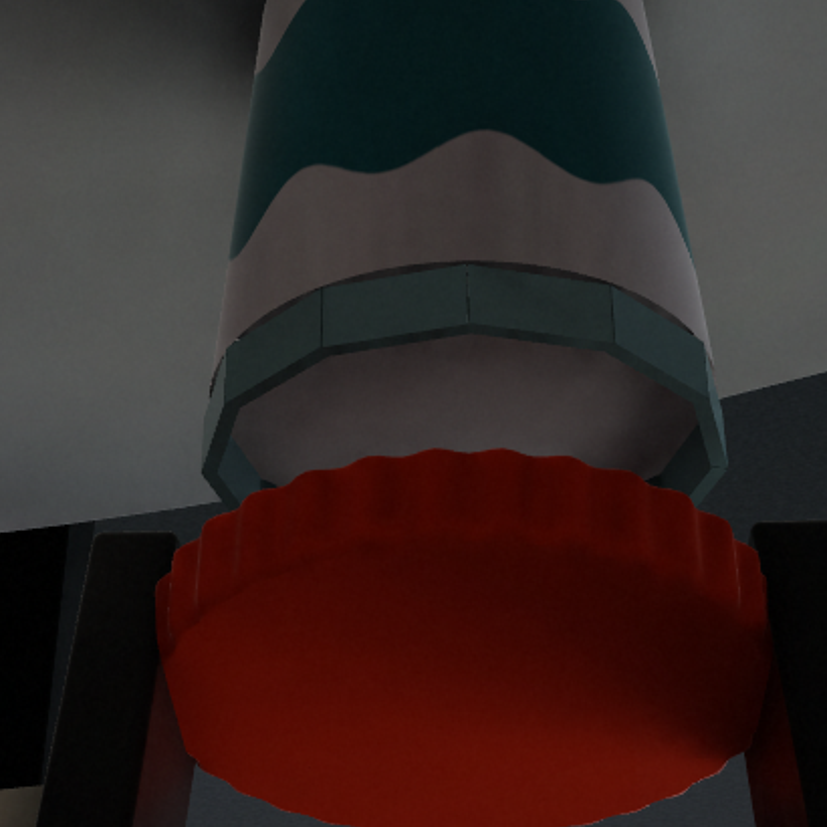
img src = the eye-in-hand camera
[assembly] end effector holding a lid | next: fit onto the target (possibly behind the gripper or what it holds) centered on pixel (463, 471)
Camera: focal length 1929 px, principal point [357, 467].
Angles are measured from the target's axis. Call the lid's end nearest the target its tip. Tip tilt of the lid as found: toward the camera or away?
As found, the tip is tilted 6° away from the camera.
